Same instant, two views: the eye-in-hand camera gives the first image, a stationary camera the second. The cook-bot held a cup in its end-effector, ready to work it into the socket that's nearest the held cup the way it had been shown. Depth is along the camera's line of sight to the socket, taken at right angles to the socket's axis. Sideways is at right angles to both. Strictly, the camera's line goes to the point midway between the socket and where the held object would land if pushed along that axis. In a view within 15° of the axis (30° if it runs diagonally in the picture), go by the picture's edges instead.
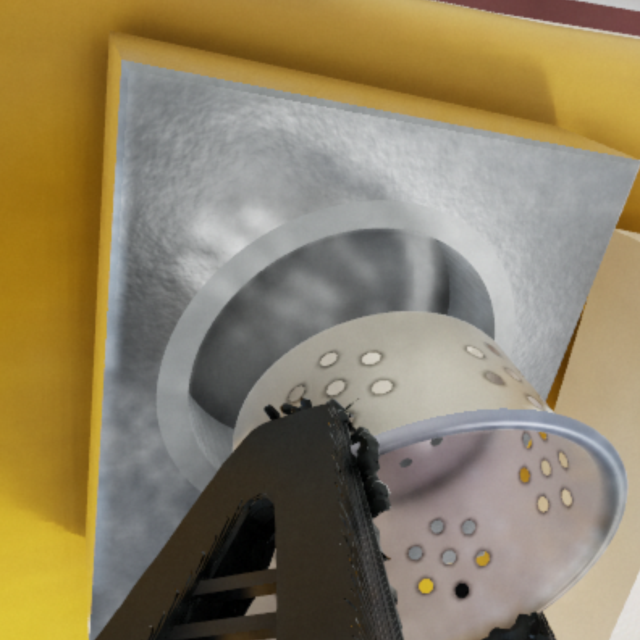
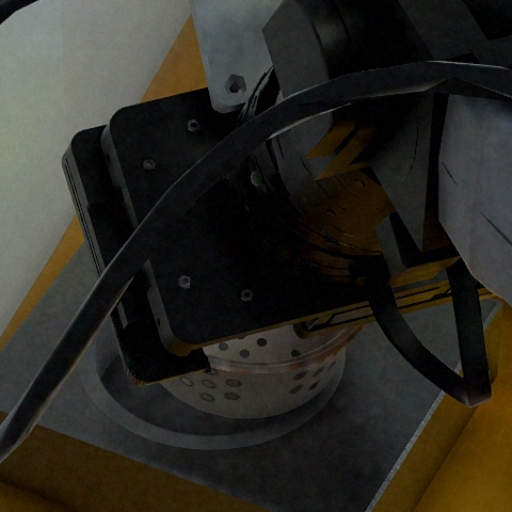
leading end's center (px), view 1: (379, 419)
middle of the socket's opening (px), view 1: (357, 377)
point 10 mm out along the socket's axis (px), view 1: (375, 405)
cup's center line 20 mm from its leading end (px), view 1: (405, 495)
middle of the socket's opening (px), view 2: (210, 350)
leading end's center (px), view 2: (240, 336)
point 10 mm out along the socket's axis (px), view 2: (210, 326)
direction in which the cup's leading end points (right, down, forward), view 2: [-0.05, 0.60, 0.80]
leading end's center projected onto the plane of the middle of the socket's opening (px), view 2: (240, 348)
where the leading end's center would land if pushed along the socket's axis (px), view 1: (370, 404)

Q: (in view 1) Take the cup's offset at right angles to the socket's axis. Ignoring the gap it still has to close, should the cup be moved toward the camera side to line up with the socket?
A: Yes

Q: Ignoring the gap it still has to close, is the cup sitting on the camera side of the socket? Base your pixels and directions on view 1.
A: No

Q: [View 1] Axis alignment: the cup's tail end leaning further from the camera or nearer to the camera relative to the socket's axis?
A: further

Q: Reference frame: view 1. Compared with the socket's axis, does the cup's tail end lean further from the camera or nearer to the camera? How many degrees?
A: 2° further

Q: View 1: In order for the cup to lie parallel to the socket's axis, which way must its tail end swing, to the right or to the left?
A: right

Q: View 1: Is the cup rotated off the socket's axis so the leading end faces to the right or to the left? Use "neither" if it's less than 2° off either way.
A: right
